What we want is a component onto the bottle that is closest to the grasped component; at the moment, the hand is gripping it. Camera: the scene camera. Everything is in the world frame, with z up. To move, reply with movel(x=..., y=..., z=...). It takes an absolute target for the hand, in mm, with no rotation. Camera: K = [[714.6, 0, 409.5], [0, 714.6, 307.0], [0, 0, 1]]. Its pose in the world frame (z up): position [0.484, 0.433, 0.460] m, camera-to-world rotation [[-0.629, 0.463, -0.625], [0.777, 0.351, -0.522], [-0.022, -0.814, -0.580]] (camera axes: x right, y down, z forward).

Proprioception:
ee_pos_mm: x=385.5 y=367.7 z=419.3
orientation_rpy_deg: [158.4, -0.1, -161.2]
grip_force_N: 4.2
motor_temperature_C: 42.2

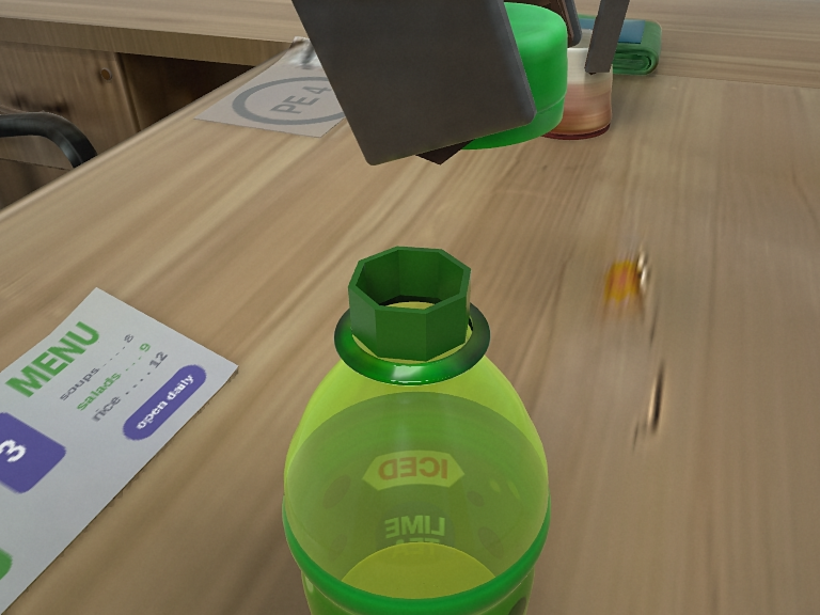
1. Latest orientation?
[158.4, -0.1, -161.2]

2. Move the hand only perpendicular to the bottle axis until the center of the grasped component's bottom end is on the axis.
movel(x=393.5, y=358.9, z=419.3)

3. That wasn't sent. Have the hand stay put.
movel(x=385.5, y=367.7, z=419.3)
